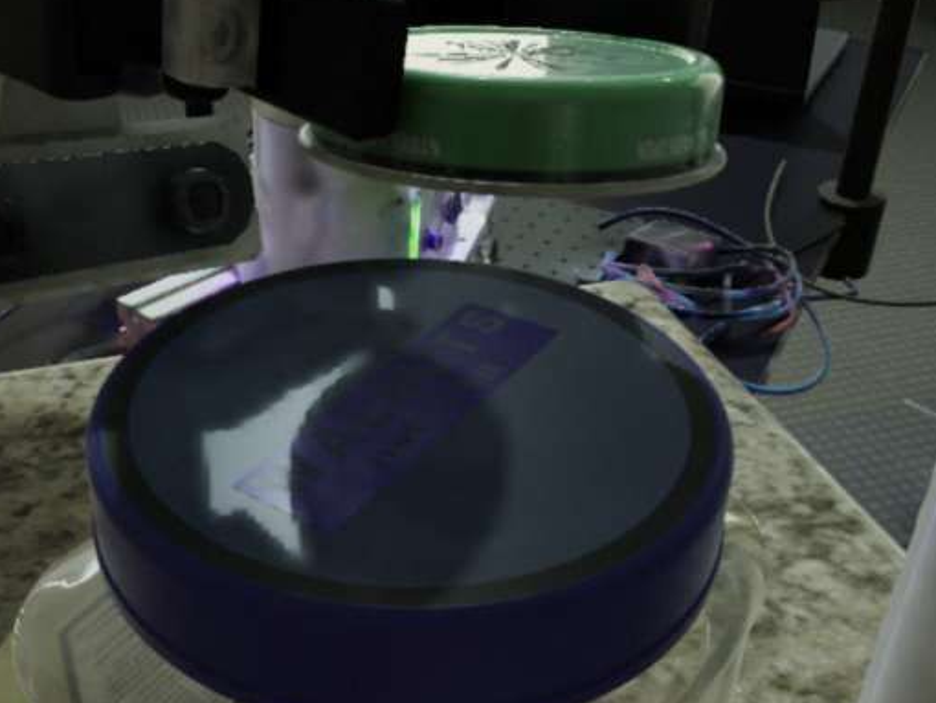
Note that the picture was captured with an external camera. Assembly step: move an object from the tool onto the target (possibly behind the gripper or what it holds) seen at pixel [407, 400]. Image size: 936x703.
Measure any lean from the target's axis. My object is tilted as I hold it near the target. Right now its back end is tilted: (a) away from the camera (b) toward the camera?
a

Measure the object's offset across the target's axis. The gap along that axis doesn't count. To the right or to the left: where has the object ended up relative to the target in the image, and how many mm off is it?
To the right, 16 mm

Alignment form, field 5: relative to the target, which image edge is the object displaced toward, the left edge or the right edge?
Right edge

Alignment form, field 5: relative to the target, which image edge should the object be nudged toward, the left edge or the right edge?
Left edge

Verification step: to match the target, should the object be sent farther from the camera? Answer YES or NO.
NO

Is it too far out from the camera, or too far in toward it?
Too far out from the camera, 26 mm.

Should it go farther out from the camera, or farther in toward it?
Farther in toward the camera, 26 mm.
